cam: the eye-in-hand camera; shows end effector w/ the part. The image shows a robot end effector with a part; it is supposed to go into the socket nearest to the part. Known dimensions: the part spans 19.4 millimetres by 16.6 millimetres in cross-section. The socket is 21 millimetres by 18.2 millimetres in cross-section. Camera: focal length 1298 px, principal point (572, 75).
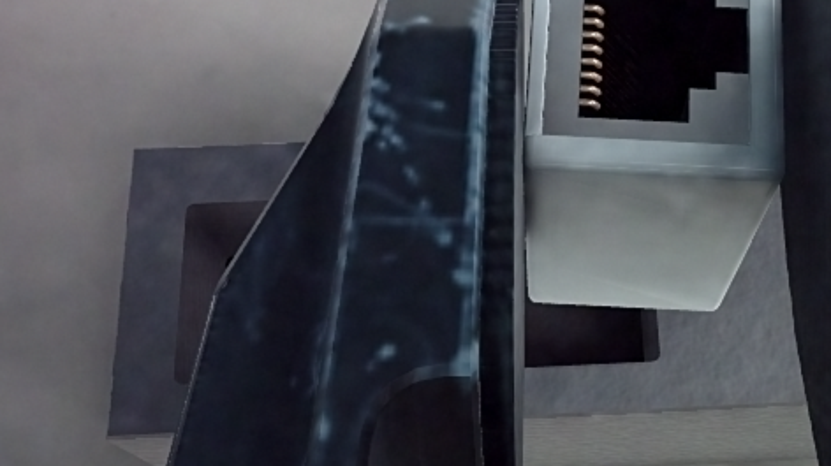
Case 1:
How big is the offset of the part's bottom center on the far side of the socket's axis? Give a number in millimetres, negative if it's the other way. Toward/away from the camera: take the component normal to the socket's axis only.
-2.6
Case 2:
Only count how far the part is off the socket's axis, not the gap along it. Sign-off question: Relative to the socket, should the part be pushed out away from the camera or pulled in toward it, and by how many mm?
Out away from the camera, 2.6 mm
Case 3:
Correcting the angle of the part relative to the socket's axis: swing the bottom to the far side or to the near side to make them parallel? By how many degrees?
Near side, 1 degree
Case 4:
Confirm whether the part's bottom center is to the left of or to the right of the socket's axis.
Right
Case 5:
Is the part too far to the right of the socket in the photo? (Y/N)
Y
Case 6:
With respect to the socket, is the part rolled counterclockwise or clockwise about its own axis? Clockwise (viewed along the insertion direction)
Clockwise
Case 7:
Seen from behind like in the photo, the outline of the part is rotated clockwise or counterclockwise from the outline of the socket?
clockwise
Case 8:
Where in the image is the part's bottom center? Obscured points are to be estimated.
(626, 202)
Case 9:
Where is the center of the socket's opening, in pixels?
(574, 273)
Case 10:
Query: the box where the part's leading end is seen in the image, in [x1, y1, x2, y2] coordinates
[527, 98, 719, 313]
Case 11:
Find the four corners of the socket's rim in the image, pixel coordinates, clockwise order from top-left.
(492, 190), (646, 184), (660, 361), (497, 369)
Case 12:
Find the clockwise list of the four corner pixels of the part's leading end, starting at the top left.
(540, 98), (719, 108), (718, 313), (527, 304)
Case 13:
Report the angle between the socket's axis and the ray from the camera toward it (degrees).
16 degrees
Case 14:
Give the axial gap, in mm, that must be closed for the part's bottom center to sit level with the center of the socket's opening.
33.9 mm
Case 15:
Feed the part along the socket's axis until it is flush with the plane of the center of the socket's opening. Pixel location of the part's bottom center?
(609, 300)
